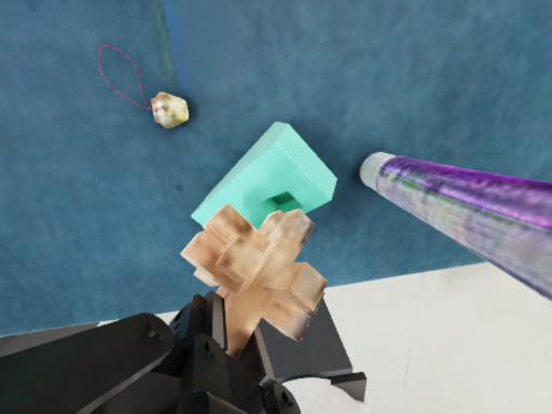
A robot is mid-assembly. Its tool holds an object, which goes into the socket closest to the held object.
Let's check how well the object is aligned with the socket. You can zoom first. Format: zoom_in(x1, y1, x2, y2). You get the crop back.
zoom_in(190, 160, 390, 360)
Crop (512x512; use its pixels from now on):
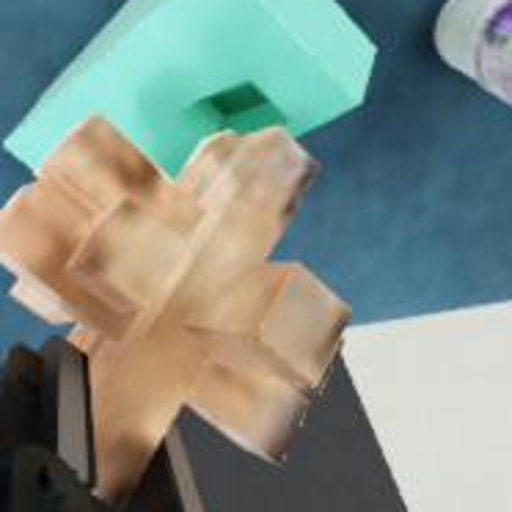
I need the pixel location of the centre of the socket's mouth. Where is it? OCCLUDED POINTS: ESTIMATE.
(225, 121)
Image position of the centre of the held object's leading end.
(258, 149)
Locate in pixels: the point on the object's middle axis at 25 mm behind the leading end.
(201, 238)
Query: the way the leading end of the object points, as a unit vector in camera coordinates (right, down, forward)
[0.50, -0.72, 0.48]
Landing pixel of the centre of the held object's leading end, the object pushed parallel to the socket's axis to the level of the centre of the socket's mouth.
(269, 124)
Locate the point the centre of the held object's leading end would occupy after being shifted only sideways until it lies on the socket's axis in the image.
(213, 145)
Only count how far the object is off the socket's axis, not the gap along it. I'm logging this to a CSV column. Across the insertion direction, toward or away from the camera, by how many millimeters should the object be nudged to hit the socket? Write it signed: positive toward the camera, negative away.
-5.4
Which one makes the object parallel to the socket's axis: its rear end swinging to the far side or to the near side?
near side
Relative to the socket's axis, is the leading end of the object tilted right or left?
right
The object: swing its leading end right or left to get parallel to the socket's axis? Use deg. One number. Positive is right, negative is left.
-7
